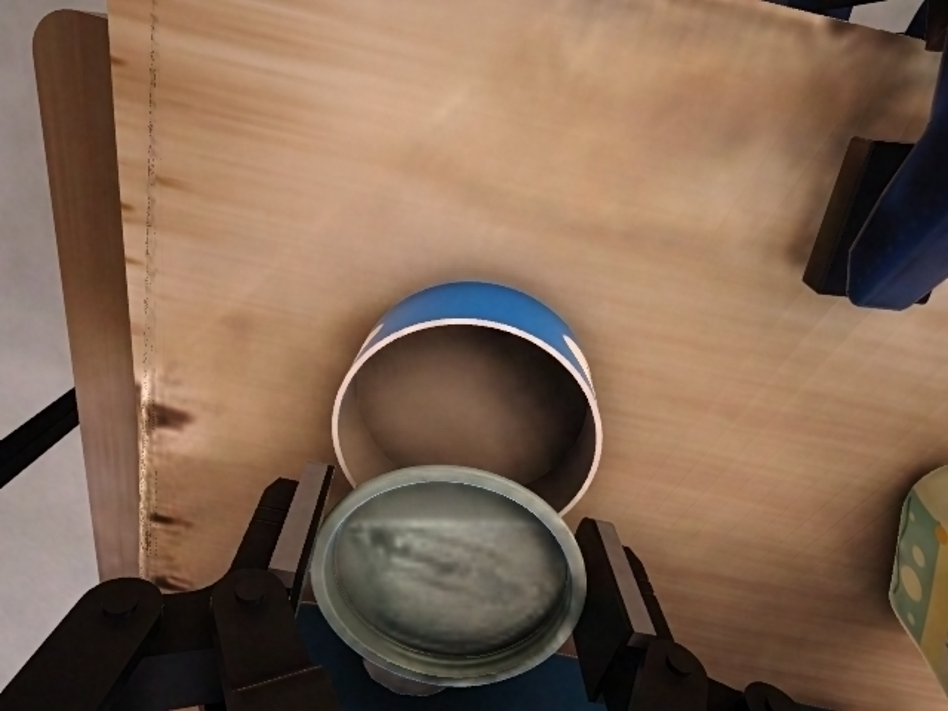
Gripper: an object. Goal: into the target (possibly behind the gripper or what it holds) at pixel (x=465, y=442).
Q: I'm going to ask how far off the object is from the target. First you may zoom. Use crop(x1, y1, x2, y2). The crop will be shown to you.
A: crop(150, 151, 710, 711)
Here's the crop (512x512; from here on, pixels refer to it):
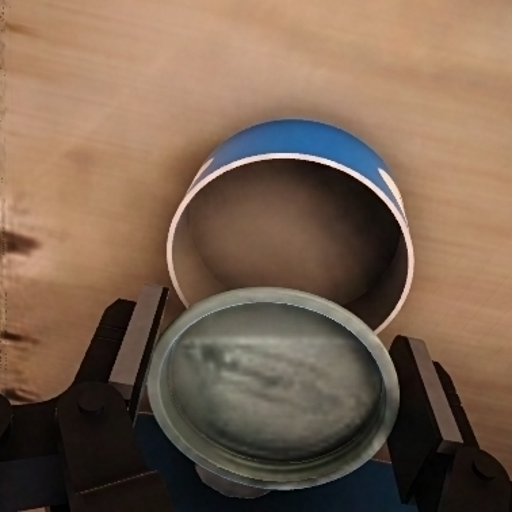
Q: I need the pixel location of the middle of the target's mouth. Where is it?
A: [288, 266]
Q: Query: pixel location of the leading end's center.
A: [274, 376]
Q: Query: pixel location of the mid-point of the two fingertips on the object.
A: [278, 339]
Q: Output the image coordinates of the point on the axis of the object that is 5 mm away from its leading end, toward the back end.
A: [272, 389]
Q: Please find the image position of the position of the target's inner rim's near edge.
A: [303, 158]
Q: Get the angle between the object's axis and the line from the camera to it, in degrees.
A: 42°
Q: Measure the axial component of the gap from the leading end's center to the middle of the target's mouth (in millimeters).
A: 3.4 mm
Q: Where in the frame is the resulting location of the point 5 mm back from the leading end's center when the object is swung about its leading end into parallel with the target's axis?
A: [272, 390]
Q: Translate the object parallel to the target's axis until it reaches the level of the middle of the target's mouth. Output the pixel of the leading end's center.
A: [275, 367]
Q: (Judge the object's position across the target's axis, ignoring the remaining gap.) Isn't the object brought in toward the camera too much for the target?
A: No
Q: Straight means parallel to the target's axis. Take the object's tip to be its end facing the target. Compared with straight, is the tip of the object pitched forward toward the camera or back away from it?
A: The tip is pitched back away from the camera.
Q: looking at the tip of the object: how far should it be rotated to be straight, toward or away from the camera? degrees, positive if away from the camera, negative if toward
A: -4°
